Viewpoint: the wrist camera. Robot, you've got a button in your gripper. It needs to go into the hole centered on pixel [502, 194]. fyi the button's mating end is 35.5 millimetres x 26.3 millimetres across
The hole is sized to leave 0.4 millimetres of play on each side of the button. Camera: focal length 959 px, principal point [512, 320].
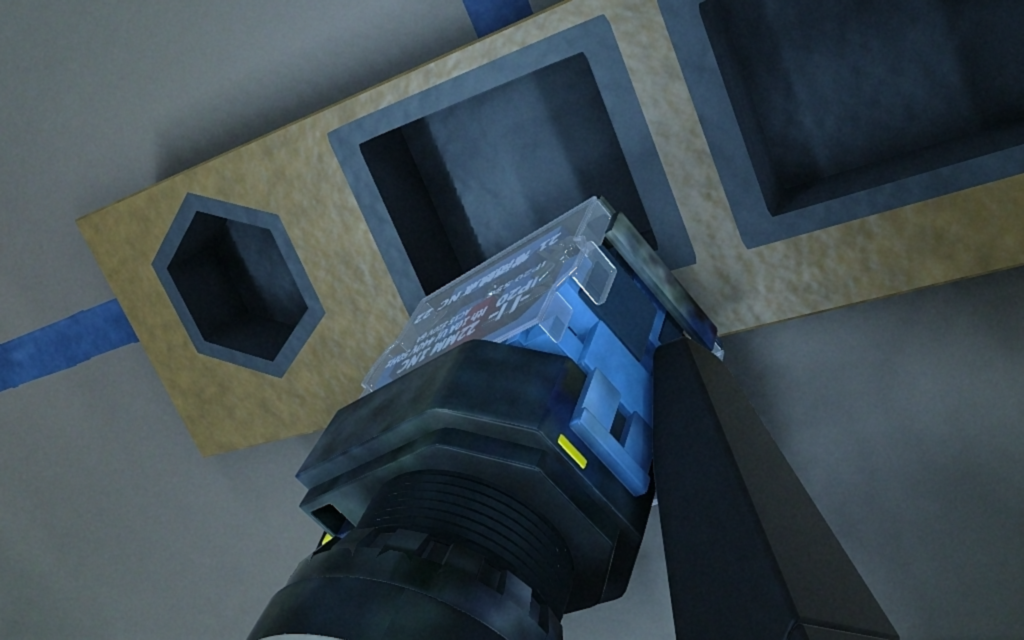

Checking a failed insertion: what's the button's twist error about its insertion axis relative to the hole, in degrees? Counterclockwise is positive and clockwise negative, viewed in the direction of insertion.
13°

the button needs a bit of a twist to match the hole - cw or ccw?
cw

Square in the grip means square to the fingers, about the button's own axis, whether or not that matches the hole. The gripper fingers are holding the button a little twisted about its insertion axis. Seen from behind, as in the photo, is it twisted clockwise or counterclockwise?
Counterclockwise

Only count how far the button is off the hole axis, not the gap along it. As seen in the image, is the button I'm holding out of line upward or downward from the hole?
downward

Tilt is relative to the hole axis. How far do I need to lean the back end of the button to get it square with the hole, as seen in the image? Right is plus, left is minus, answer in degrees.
-3°

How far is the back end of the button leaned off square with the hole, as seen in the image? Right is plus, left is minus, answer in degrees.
3°

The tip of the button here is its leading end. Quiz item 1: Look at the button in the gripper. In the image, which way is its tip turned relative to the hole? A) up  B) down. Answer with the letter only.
A

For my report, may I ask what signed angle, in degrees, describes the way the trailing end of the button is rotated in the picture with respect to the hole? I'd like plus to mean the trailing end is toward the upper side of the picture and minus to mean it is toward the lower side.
-14°

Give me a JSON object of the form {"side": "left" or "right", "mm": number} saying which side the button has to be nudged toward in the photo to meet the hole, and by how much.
{"side": "left", "mm": 12.7}
